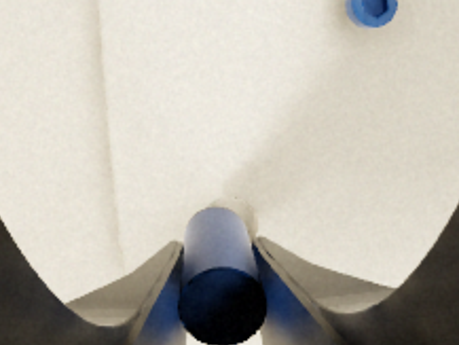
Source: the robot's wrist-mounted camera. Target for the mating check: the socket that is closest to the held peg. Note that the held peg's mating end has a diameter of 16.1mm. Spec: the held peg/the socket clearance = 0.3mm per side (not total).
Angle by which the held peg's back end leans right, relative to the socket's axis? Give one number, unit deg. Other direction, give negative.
0
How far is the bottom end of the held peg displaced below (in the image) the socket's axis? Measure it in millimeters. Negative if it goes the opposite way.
-2
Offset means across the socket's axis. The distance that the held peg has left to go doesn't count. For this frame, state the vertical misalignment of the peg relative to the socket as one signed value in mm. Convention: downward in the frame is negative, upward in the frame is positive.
+2 mm
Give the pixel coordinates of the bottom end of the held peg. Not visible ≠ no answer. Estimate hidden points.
(215, 235)
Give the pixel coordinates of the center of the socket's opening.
(228, 225)
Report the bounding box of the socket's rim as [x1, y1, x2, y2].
[199, 197, 258, 253]
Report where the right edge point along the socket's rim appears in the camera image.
(258, 225)
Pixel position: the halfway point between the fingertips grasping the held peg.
(214, 253)
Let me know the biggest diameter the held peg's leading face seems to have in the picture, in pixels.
63 px
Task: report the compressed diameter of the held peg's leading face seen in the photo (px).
59 px
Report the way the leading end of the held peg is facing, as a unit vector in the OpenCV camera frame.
[-0.05, 0.05, 1.00]
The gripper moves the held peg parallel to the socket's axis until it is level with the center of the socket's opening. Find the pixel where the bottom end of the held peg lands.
(214, 218)
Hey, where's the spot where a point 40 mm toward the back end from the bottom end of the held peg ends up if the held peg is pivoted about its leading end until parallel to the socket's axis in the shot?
(220, 289)
